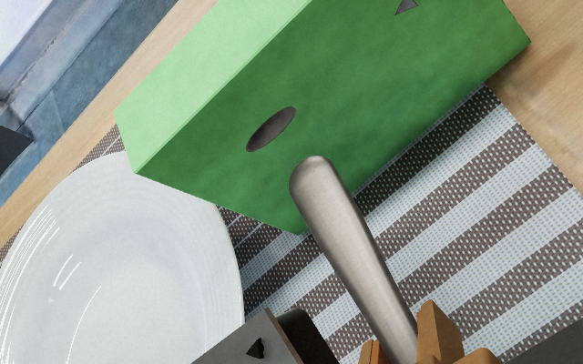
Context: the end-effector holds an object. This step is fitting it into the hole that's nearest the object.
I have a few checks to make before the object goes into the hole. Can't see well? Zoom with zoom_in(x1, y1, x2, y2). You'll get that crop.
zoom_in(190, 90, 460, 360)
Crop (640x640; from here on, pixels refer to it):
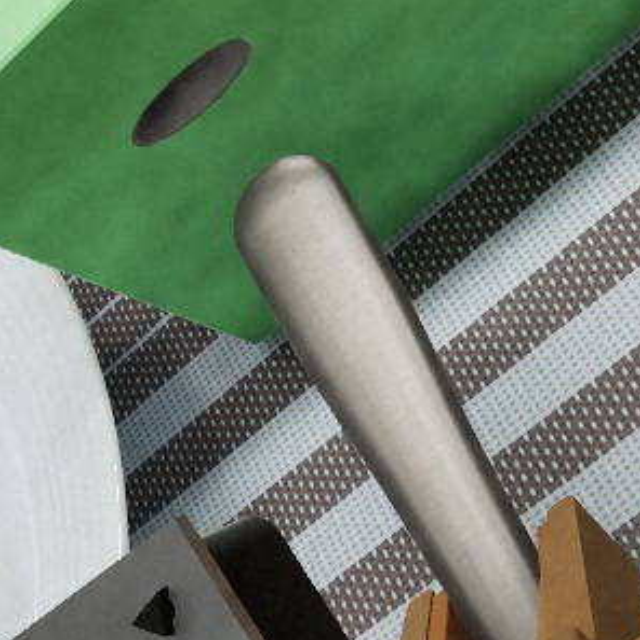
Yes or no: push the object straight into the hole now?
No. Tilt the object's back end 8 degrees towards the camera, pivoting on its leading end. Move the object 4.5 mm left and 3.8 mm towards the camera. Then slide it straight in.
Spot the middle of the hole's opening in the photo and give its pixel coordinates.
(190, 94)
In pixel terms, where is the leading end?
(264, 170)
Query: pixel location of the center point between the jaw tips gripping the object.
(520, 586)
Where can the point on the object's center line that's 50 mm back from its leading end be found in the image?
(422, 455)
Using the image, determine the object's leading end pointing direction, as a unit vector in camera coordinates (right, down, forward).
[-0.42, -0.79, 0.45]
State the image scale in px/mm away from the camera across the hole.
4.2
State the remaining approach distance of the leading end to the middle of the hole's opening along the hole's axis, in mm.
16.8 mm
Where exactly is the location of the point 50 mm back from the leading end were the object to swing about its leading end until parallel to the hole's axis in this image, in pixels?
(410, 439)
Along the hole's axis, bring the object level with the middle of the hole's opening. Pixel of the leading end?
(222, 94)
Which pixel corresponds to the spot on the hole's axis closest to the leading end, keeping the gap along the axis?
(230, 171)
